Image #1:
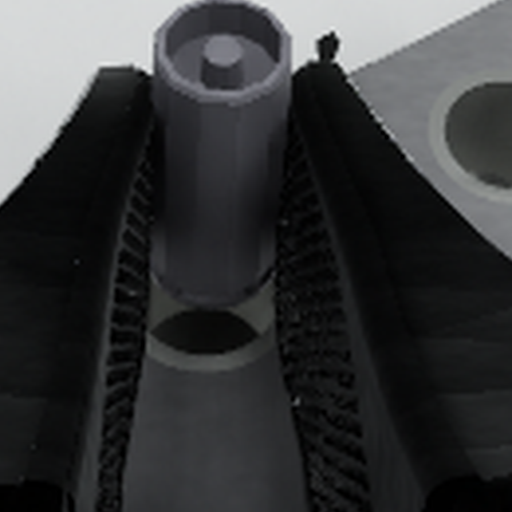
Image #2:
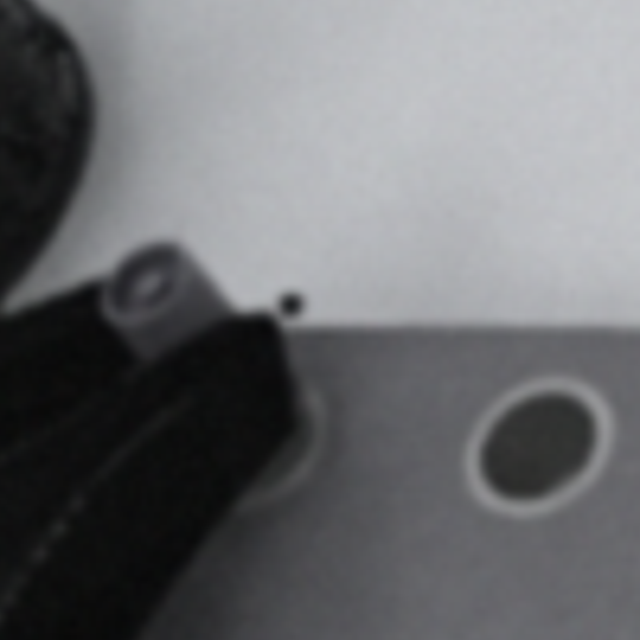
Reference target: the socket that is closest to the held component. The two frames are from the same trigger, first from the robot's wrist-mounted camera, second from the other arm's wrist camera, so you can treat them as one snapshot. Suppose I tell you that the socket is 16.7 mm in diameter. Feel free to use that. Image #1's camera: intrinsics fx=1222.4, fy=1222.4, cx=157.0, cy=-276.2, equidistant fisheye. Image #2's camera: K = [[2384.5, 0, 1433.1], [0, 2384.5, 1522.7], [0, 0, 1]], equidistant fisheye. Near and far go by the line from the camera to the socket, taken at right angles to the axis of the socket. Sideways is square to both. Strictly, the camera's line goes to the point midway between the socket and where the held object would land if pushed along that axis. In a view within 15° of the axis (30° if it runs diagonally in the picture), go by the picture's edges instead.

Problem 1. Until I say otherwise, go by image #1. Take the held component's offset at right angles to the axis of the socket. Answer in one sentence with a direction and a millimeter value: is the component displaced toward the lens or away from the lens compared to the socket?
It is displaced 2.3 mm away from the lens.
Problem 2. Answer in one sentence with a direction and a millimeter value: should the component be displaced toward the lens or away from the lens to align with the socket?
It should be displaced 2.3 mm toward the lens.
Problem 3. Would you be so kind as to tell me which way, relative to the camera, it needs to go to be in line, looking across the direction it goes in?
Toward the camera
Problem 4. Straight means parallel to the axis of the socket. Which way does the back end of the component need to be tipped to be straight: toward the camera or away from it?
The back end needs to be tipped toward the camera.
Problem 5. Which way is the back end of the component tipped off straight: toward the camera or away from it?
The back end is tipped away from the camera.
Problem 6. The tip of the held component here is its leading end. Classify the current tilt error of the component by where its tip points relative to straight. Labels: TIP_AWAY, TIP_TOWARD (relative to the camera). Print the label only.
TIP_TOWARD
